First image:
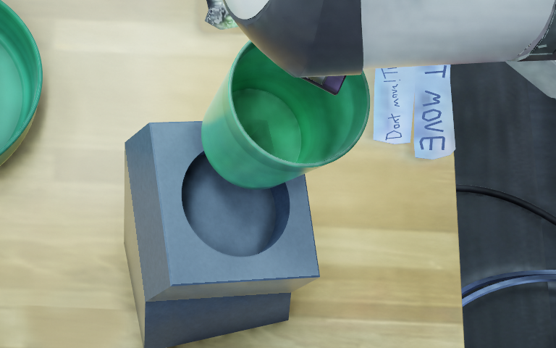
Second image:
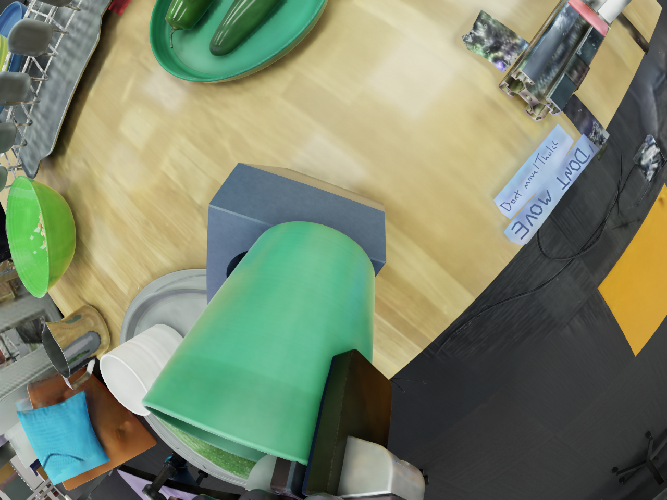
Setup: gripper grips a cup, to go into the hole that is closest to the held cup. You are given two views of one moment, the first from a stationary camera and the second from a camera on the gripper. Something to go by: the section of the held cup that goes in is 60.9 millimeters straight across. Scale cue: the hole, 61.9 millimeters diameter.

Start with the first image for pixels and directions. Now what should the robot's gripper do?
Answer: Tilt the cup's tail end 6 deg right, pivoting on its leading end. Shift the cup 6 mm left and 33 mm down in the image. Then push it straight in.
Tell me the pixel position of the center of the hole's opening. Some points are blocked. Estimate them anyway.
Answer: [236, 199]
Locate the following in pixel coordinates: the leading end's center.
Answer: [252, 138]
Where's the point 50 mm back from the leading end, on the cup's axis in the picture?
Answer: [279, 113]
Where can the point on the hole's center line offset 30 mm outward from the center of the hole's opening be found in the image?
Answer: [258, 185]
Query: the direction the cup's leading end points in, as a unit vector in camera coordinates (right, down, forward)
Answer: [-0.29, 0.24, 0.93]
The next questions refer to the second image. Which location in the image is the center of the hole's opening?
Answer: [279, 289]
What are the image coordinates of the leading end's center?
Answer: [313, 269]
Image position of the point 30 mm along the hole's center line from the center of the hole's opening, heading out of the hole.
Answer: [266, 336]
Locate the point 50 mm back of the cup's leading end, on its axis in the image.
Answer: [278, 367]
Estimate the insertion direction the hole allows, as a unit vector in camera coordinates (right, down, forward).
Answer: [0.11, -0.70, 0.71]
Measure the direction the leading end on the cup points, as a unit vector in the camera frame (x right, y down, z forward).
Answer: [0.21, -0.67, 0.71]
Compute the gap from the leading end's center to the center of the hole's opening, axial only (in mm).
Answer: 6 mm
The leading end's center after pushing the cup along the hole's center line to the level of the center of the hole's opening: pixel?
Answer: [315, 259]
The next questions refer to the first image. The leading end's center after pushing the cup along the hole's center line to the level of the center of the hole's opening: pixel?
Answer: [247, 141]
